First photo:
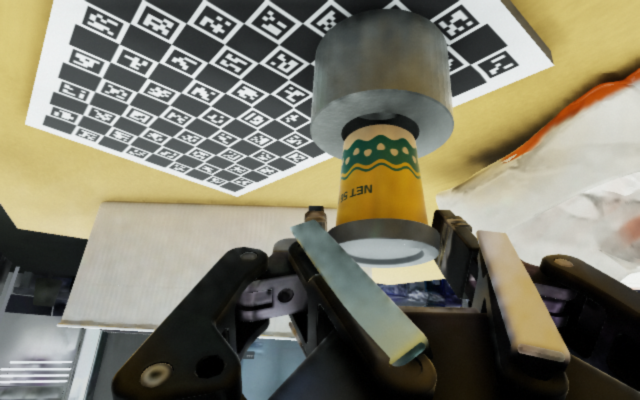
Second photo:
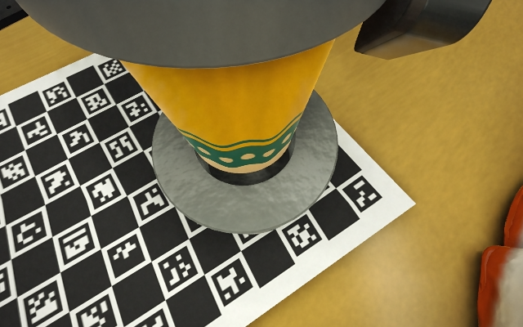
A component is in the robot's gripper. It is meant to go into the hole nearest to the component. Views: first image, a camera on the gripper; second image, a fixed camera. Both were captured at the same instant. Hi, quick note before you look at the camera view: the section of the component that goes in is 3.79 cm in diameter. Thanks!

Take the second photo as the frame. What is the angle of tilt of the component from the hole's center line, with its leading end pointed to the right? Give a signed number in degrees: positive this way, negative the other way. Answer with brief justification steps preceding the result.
Leading end at (242, 126)
30 mm back along its center line: (231, 52)
If it were straight, that would be at (228, 58)
The difference has a component of 4.7 px to the right
At about 4.6 px/mm, that's 4.7 / 4.6 = 1.0 mm
Its rear end leans asin(1.0 / 30) = 2° that way, so its leading end points to the left
Answer: -2
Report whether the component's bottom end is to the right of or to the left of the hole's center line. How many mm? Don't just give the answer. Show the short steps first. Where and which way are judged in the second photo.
Leading end at (242, 126), hole at (244, 135)
Gap along the axis ≈ 6.0 mm
Pushed straight in, it lands at (243, 134)
Its miss has a component of 0.7 px to the left
Scale that way ≈ 2.64 px/mm
Offset = 0.7 / 2.64 = 0.3 mm
Answer: 0.3 mm left
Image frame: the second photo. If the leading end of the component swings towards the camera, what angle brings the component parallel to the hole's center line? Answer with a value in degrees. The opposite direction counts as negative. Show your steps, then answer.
Leading end at (242, 126)
30 mm back along its center line: (231, 52)
If it were straight, that would be at (228, 58)
The difference has a component of 5.3 px further from the camera
At about 3.55 px/mm, that's 5.3 / 3.55 = 1.5 mm
Its rear end leans asin(1.5 / 30) = 3° that way, so its leading end points nearer to the camera
Answer: -3
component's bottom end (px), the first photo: (378, 144)
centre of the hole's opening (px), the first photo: (379, 134)
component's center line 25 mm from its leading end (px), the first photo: (380, 189)
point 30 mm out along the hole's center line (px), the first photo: (380, 189)
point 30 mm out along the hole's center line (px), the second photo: (233, 79)
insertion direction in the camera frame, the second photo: [0.01, 0.33, 0.95]
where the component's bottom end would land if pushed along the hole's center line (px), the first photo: (378, 134)
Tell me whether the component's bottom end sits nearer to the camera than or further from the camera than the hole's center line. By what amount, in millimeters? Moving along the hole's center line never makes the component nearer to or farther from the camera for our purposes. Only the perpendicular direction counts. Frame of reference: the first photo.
0.4 mm nearer
